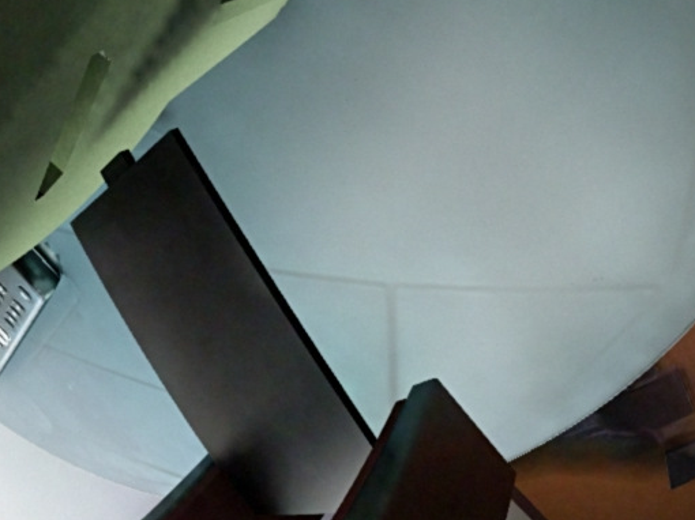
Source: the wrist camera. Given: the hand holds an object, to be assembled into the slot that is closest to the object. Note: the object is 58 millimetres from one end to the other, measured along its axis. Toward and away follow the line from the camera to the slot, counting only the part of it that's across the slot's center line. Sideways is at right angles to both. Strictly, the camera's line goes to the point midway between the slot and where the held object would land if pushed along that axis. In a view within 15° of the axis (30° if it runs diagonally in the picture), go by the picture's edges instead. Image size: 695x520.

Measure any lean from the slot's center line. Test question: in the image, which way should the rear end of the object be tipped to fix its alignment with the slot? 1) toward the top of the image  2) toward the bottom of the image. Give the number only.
1
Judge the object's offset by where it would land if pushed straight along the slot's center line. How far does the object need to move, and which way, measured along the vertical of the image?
1 mm toward the bottom
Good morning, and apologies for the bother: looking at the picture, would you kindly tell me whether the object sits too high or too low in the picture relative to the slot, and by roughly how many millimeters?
Too high, by 1 mm
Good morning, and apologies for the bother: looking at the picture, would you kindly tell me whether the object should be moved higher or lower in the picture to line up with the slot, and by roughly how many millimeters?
Lower, by 1 mm
